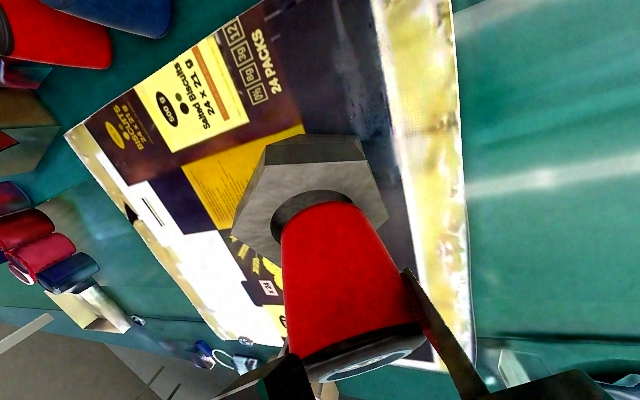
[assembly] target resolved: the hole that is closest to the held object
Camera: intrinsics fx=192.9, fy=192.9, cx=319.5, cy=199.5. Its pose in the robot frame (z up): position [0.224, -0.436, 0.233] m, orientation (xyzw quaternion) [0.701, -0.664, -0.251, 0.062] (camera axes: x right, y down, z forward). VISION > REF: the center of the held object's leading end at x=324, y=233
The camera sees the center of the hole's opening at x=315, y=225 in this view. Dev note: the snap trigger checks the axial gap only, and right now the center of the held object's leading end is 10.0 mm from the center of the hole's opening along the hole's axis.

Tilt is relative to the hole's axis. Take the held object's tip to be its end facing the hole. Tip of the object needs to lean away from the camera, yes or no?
Yes
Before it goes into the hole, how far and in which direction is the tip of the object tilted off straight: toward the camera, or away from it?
2° toward the camera
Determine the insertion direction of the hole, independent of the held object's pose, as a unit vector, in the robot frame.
[0.24, 0.43, -0.87]
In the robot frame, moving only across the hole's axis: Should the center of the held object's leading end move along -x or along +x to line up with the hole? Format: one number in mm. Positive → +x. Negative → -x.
-0.1
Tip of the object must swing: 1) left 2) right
2
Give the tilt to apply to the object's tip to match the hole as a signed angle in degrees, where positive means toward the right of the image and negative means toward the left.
+2°
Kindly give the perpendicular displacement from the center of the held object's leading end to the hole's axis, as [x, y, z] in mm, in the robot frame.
[-0.1, 5.6, 2.7]
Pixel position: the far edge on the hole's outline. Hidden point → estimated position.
x=322, y=250
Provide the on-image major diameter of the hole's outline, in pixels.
89 px
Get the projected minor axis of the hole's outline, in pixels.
61 px
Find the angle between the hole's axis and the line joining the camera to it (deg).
48 degrees
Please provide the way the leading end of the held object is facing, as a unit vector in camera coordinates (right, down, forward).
[-0.22, -0.65, 0.73]
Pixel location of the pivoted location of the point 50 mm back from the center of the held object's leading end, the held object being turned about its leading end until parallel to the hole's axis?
x=340, y=291
